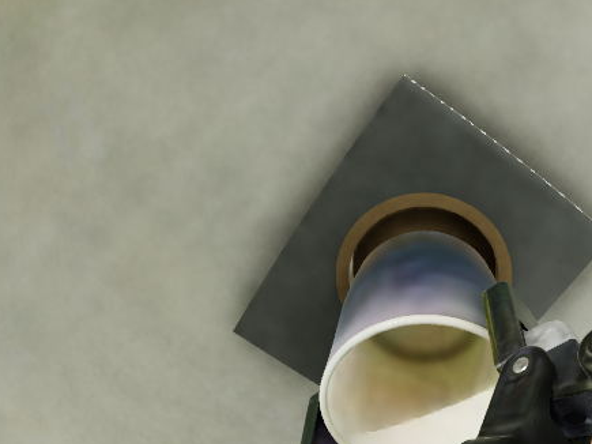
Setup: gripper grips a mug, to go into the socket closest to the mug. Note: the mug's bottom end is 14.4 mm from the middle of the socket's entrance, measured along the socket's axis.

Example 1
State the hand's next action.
Swing the mug's back end 7° towards the camera, pivoting on its leading end. Then slide it straight in.
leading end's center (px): (424, 293)
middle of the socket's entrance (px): (423, 279)
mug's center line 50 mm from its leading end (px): (425, 373)
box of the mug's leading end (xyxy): [354, 229, 493, 351]
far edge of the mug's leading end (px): (422, 351)
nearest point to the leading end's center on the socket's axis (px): (423, 293)
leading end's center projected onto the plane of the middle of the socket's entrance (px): (424, 280)
